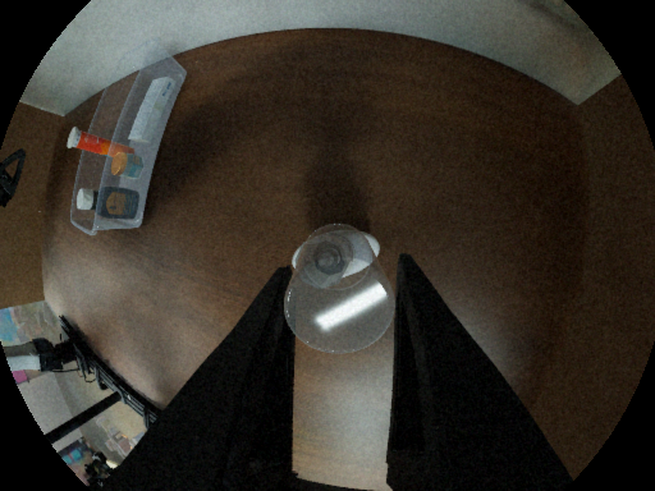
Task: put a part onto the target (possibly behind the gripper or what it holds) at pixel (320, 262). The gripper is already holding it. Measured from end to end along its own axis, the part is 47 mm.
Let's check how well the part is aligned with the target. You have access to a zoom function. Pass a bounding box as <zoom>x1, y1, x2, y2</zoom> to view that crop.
<zoom>280, 190, 420, 330</zoom>
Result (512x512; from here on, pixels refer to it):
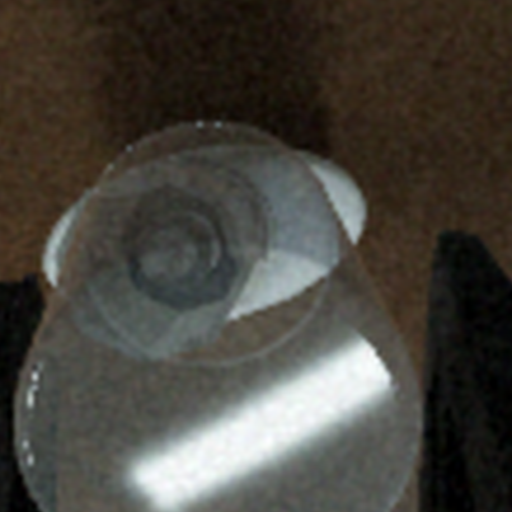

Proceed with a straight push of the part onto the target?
Not yet. Swing the part's tail end 7° left and 13° up in the image, pivoting on its leading end. Move the part 8.5 mm left and 2.8 mm down in the image. Then push it straight on.
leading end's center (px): (208, 249)
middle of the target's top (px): (149, 265)
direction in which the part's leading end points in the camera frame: [0.02, -0.25, 0.97]
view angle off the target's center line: 12°

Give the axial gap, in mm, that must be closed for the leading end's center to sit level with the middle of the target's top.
Unclear when looking along the axis: about 2 to 14 mm. A look from the side would settle it.
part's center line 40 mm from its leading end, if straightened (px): (146, 295)
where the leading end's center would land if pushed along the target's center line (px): (214, 245)
